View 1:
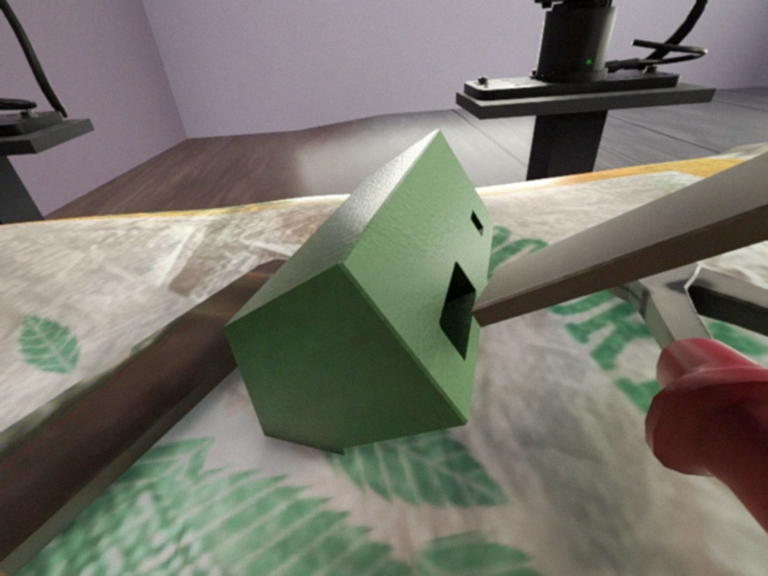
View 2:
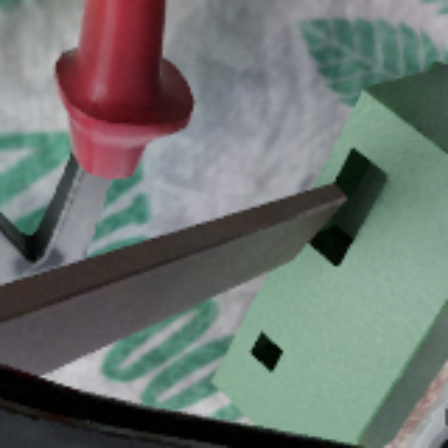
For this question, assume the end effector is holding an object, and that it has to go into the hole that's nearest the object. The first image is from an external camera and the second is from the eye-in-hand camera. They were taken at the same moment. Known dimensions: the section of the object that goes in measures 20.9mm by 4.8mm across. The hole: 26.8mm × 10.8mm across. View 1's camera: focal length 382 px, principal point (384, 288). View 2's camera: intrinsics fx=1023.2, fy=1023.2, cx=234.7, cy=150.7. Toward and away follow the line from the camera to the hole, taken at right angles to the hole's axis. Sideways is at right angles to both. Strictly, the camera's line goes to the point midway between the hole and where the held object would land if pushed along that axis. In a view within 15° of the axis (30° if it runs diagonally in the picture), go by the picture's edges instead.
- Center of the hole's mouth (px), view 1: (460, 305)
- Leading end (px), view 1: (487, 295)
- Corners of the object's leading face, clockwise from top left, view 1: (495, 267), (505, 282), (479, 328), (467, 310)
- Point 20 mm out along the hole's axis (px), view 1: (544, 273)
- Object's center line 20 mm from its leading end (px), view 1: (570, 265)
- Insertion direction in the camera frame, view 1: [-0.77, 0.36, 0.53]
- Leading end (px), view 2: (312, 222)
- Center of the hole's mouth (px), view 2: (345, 209)
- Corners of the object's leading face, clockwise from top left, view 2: (334, 182), (349, 197), (292, 261), (277, 246)
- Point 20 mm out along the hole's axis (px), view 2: (291, 231)
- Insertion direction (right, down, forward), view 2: [0.63, -0.19, 0.76]
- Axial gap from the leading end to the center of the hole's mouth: 5 mm
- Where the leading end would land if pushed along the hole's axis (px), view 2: (326, 217)
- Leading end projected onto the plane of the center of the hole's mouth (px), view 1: (468, 303)
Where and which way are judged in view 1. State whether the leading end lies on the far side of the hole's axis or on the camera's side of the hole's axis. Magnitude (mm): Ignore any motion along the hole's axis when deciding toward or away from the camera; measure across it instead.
6 mm to the far side
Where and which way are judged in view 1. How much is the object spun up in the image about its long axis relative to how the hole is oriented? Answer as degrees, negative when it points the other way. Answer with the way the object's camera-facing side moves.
9
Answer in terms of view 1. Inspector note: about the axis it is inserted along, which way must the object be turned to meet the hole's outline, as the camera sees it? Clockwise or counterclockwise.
counterclockwise
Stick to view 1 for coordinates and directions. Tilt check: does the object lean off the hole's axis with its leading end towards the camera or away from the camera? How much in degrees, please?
11° away
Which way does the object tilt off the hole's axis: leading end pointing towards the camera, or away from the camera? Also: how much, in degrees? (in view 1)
11° away
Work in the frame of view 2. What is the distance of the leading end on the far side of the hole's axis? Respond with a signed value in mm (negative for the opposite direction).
6
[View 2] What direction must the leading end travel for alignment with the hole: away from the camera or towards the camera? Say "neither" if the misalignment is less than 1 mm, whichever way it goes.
Towards
